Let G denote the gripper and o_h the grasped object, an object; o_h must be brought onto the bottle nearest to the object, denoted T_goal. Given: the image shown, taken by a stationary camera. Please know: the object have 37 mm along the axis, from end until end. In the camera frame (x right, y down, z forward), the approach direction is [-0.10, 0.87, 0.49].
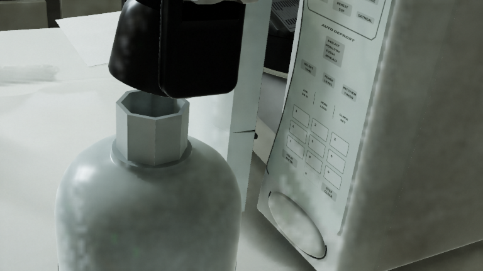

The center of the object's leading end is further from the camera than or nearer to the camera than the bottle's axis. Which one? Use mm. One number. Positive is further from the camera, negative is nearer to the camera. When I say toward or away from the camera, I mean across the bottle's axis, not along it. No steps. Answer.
-3.4
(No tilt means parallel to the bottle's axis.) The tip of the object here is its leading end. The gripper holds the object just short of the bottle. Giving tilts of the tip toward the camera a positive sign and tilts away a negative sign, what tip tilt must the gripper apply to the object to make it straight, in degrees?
-8°
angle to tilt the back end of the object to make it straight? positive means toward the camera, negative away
+8°
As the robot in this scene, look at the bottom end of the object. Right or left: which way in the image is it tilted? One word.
left
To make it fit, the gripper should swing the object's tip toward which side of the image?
Right
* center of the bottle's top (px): (153, 102)
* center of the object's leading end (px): (153, 81)
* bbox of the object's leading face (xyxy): [107, 64, 198, 100]
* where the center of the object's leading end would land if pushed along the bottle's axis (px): (153, 107)
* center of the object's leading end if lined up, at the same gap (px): (153, 76)
